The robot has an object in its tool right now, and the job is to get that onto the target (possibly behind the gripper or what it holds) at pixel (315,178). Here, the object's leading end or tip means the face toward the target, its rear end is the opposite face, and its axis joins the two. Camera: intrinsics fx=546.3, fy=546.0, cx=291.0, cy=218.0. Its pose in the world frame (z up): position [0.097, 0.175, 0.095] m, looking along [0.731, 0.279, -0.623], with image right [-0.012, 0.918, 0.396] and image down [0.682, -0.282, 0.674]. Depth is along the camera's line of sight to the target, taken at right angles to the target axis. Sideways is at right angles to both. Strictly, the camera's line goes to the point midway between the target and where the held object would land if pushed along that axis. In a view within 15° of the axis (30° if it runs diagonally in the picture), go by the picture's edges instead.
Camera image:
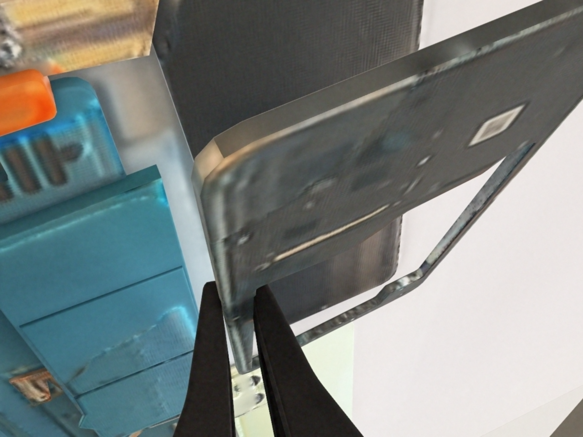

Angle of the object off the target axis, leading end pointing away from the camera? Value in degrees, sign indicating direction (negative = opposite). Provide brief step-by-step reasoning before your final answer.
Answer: If it were straight, the object would be seen about 58° from end-on
It's seen about 76° from end-on
Its rear end leans 76 - 58 = 18° away from the camera, so its leading end points toward the camera
Answer: -18

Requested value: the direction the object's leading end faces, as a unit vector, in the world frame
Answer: [-0.30, -0.09, -0.95]

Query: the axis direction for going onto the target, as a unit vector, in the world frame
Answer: [0.00, 0.00, -1.00]

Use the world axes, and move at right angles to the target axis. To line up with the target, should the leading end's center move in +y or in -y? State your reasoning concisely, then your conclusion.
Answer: Move right ≈ -0.2 mm, along [-0.45, 0.89, 0.00]
Move away from the camera ≈ 2.9 mm, along [0.89, 0.45, 0.00]
y: -0.2 × 0.89 + 2.9 × 0.45 = 1.1 mm
Answer: +y

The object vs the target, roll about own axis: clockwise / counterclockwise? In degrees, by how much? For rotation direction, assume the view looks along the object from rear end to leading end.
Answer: 1 deg clockwise

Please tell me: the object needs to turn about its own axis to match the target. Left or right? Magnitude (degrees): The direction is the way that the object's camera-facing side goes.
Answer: 1 deg left

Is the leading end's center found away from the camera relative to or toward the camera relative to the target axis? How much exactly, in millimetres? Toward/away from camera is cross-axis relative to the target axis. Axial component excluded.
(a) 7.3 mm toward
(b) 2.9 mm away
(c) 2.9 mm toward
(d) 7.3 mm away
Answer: c

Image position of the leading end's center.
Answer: (363, 249)

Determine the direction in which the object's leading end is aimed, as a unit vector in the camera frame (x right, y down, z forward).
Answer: [-0.45, -0.82, 0.35]

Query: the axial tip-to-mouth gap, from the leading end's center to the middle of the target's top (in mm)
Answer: 33.5

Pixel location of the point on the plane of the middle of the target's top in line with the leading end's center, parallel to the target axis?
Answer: (312, 173)
